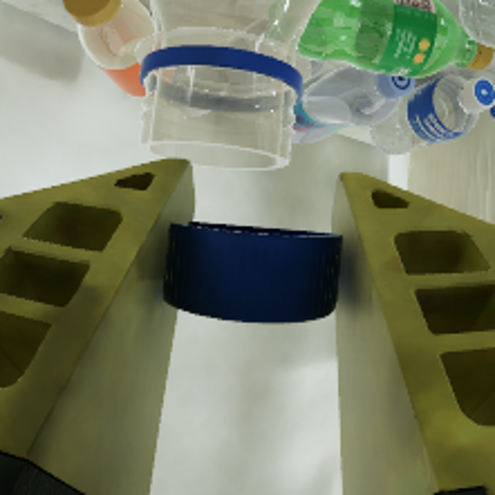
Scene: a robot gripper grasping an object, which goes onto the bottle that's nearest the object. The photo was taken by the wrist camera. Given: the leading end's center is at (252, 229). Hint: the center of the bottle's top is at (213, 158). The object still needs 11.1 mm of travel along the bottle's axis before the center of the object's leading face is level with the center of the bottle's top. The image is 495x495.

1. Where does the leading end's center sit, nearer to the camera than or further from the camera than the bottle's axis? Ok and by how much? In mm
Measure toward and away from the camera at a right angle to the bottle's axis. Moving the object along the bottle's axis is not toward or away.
Hard to tell from this view: somewhere between 11.0 mm nearer and 0.0 mm. I'd look again from closer, or from another side.

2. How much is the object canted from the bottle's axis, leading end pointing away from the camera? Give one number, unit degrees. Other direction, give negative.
-4

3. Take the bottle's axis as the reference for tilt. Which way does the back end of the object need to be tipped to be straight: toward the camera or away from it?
The back end needs to be tipped toward the camera.

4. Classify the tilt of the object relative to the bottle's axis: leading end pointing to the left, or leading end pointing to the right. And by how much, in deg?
1° left

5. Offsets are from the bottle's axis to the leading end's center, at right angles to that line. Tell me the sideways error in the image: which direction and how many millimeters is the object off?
Right, 7.3 mm

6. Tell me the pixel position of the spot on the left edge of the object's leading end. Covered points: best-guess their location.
(162, 220)

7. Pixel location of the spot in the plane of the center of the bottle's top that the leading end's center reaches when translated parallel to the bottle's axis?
(258, 160)
